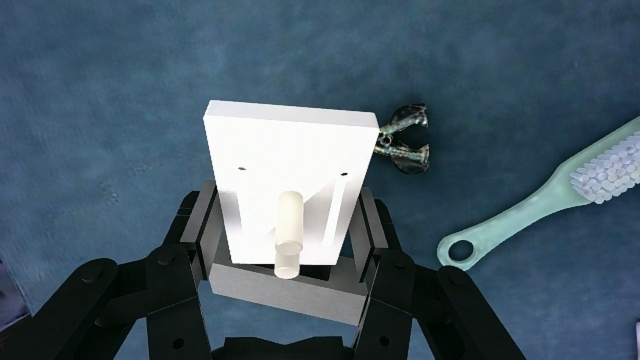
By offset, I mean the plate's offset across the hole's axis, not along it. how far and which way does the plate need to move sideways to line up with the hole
2.4 mm left
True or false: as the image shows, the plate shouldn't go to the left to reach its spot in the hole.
False
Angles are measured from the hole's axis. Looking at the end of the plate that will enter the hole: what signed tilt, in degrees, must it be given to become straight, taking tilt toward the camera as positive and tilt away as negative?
5°
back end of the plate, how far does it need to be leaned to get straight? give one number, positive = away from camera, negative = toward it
+5°
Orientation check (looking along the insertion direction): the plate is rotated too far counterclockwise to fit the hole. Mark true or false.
True
